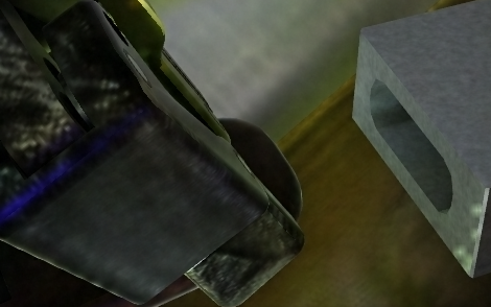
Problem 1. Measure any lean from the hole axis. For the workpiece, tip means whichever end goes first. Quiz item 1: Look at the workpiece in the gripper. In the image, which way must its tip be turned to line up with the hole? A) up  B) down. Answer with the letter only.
B
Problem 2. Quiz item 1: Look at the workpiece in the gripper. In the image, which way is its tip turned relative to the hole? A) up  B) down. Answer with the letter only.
A
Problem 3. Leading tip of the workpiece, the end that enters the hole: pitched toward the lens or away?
Toward the lens
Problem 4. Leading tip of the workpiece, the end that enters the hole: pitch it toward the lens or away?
Away
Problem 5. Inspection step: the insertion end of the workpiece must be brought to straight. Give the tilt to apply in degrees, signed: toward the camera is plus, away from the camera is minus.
-8.4°
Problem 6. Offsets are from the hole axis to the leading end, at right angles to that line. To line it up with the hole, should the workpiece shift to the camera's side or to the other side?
the other side
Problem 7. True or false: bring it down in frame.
True
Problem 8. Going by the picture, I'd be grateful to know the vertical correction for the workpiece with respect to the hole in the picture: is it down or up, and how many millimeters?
Down, 3.5 mm
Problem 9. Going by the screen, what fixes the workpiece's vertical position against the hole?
Bring it lower
